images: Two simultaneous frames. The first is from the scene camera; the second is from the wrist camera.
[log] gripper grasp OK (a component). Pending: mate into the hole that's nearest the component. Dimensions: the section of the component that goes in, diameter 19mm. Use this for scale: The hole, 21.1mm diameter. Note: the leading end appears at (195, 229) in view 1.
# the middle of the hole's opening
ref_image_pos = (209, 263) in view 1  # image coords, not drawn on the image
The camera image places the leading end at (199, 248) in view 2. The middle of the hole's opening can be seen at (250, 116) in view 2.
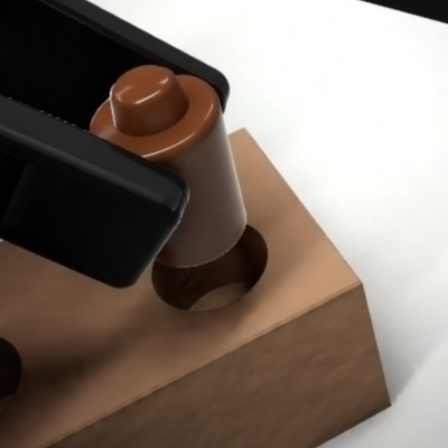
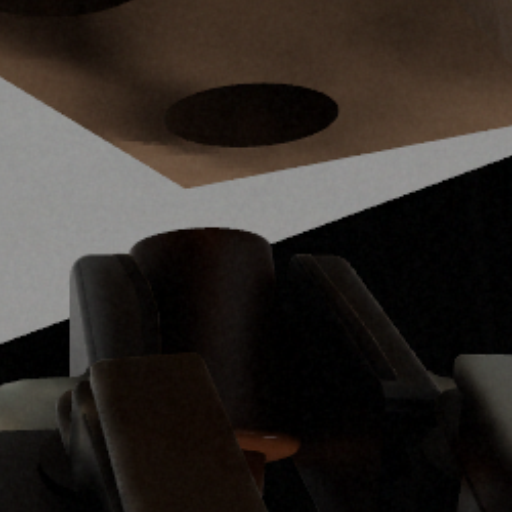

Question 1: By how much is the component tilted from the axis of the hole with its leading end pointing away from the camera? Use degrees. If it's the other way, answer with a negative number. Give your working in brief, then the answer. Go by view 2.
If it were straight, the component would be seen about 73° from end-on
It's seen about 73° from end-on
Its back end leans 73 - 73 = 0°
So: 0
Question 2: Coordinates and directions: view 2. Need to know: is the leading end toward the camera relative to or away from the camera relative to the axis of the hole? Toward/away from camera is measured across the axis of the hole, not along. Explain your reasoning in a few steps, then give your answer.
View 2: leading end at (199, 248), hole at (250, 116)
View 1: leading end at (195, 229), hole at (209, 263)
Let g be the gap along the axis, d the offset away from view 2's camera, and s the offset to the right in view 2
s ≈ -7.0 mm
In view 2 it looks 15.4 mm out along the axis: 0.93 g + 0.37 d + 0.01 s = 15.4
In view 1 it looks -0.1 mm across the axis (right is positive): 0.95 d + 0.3 s = -0.1
Solving: g = 15.8 mm, d = 2.1 mm
So: Away
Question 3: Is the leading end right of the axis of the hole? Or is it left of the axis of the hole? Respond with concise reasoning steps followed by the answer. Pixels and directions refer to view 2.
Leading end at (199, 248), hole at (250, 116)
Gap along the axis ≈ 15.8 mm
Pushed straight in, it lands at (193, 126)
Its miss has a component of 57.6 px left
Scale that way ≈ 8.24 px/mm
Offset = 57.6 / 8.24 = 7.0 mm
So: Left
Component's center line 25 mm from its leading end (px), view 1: (150, 108)
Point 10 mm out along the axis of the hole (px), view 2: (255, 194)
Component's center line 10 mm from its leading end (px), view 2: (205, 330)
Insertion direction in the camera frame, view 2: [0.02, -0.92, 0.40]
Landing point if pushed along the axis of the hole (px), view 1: (219, 292)
